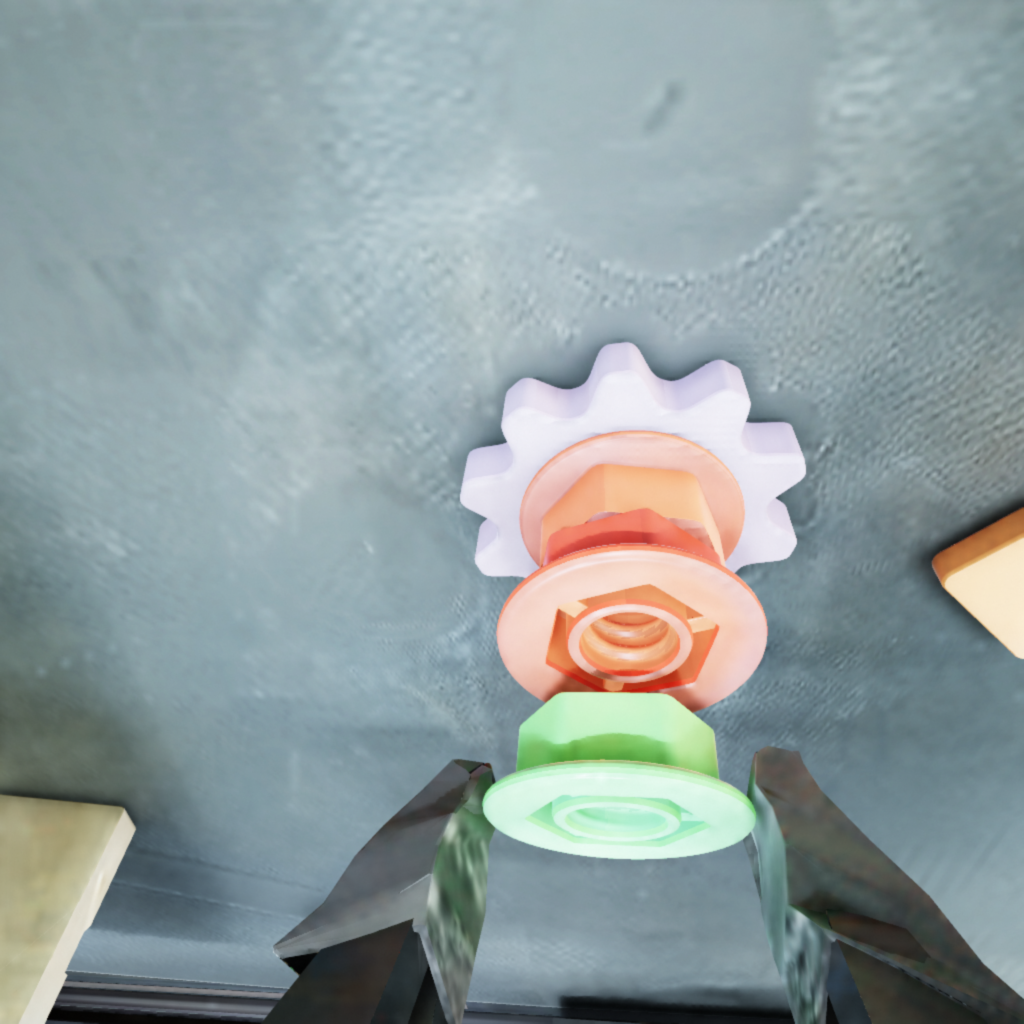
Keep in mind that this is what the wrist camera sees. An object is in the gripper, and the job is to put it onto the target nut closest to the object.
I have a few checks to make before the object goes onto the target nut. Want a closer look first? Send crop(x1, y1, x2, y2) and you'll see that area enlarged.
crop(380, 490, 870, 980)
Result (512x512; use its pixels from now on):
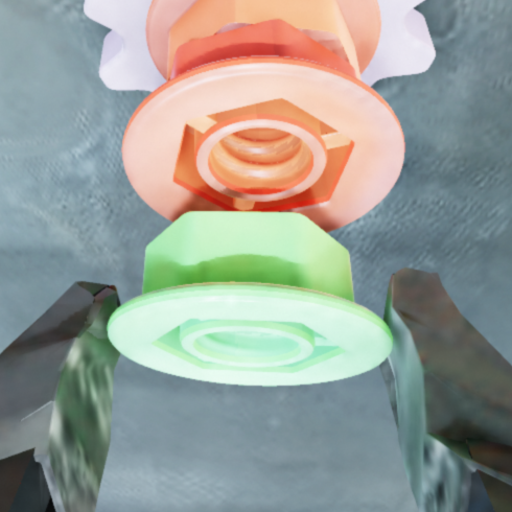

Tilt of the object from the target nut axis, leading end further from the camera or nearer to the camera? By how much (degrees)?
10.3 deg nearer

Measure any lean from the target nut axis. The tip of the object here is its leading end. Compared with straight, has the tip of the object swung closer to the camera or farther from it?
closer

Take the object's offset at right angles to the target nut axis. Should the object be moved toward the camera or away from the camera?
toward the camera

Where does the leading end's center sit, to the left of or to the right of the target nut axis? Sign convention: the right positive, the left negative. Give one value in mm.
-2

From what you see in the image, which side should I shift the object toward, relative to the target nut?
The right
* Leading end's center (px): (245, 250)
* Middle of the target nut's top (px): (260, 166)
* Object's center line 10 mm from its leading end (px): (246, 327)
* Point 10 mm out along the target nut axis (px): (264, 235)
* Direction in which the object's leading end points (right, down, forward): [0.08, -0.78, 0.63]
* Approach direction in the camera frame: [0.07, -0.65, 0.76]
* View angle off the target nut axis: 51.2 deg
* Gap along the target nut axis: 3 mm
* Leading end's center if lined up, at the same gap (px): (262, 188)
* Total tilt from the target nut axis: 10.4 deg
